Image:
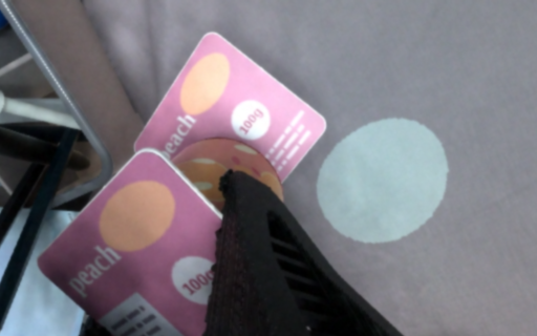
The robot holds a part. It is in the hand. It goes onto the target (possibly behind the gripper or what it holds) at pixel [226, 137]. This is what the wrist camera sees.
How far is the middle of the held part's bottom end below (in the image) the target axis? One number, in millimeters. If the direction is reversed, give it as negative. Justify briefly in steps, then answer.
Leading end at [226, 191], target at [226, 137]
Gap along the axis ≈ 12.3 mm
Pushed straight on, it lands at [230, 184]
Its miss has a component of 46.9 px down in the image
Scale that way ≈ 2.28 px/mm
Offset = 46.9 / 2.28 = 20.6 mm
=> 20.6
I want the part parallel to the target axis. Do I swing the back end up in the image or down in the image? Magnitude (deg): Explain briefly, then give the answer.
Leading end at [226, 191]
50 mm back along its center line: [181, 261]
If it were straight, that would be at [201, 235]
The difference has a component of 28.9 px down in the image
At about 3.02 px/mm, that's 28.9 / 3.02 = 9.6 mm
Its back end leans asin(9.6 / 50) = 11° that way, so its leading end points up in the image
=> 11° up
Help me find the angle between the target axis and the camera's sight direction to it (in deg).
12
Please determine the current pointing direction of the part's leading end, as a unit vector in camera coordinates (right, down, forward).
[0.27, -0.47, 0.84]
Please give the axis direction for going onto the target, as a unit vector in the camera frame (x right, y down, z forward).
[0.13, -0.30, 0.94]
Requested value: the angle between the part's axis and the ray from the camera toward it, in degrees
31
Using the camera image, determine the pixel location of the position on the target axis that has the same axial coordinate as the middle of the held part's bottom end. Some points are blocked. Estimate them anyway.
[221, 141]
